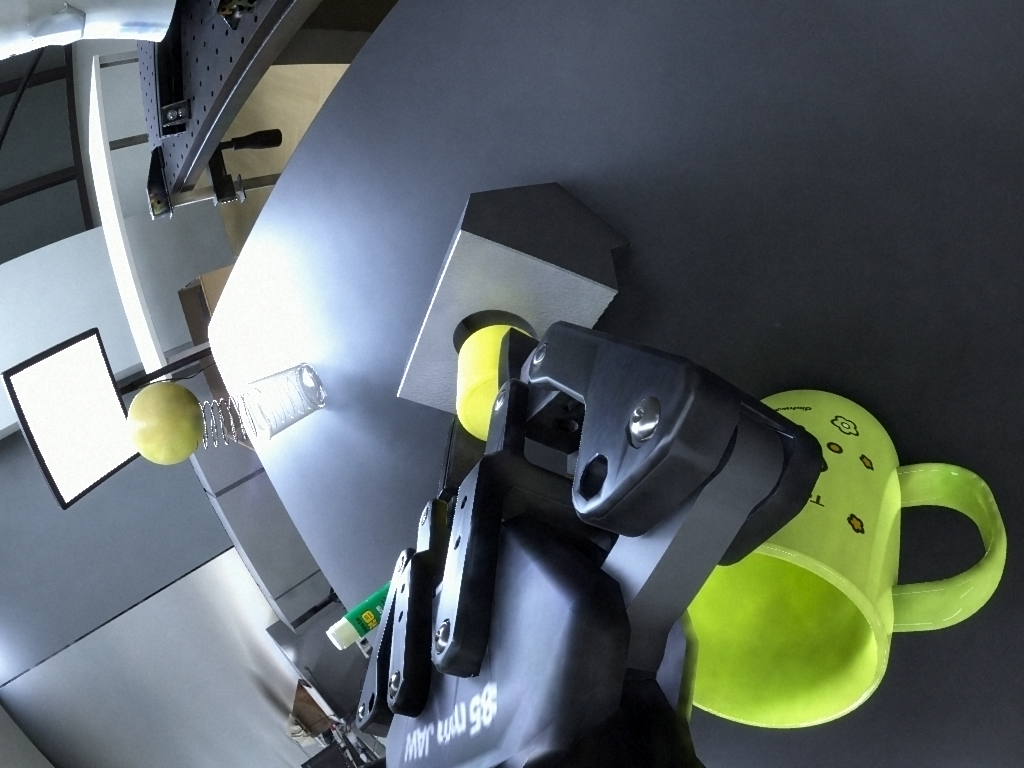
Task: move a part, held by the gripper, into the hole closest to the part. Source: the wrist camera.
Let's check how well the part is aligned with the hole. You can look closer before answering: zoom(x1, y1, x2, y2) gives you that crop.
zoom(430, 270, 580, 420)
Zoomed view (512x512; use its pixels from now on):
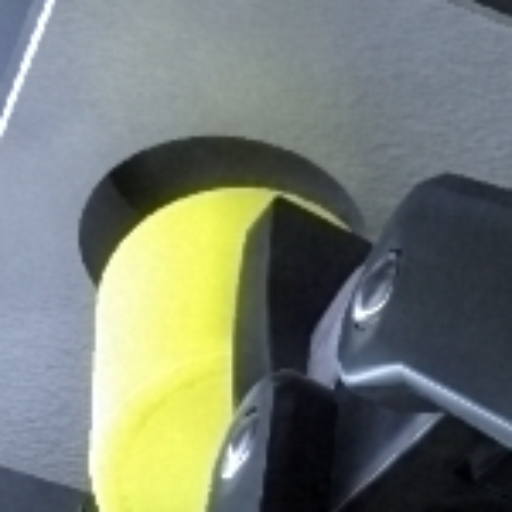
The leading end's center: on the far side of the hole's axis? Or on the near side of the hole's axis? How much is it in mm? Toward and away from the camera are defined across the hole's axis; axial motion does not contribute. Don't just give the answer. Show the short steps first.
Leading end at (240, 312), hole at (223, 249)
Gap along the axis ≈ 8.0 mm
Pushed straight in, it lands at (244, 261)
Its miss has a component of 10.3 px to the far side
Scale that way ≈ 6.56 px/mm
Offset = 10.3 / 6.56 = 1.6 mm
So: 1.6 mm to the far side
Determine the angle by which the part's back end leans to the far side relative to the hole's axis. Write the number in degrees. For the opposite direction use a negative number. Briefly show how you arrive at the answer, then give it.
If it were straight, the part would be seen about 45° from end-on
It's seen about 32° from end-on
Its back end leans 45 - 32 = 13° to the near side, so its leading end points to the far side
So: -13
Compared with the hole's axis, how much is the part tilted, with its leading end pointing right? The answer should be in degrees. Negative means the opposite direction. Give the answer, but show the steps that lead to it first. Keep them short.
Leading end at (240, 312)
10 mm back along its center line: (243, 364)
If it were straight, that would be at (233, 381)
The difference has a component of 8.6 px right
At about 9.68 px/mm, that's 8.6 / 9.68 = 0.9 mm
Its back end leans asin(0.9 / 10) = 5° that way, so its leading end points left
So: -5
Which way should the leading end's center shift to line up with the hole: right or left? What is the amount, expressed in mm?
2.5 mm left
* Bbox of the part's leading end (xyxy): [97, 186, 381, 427]
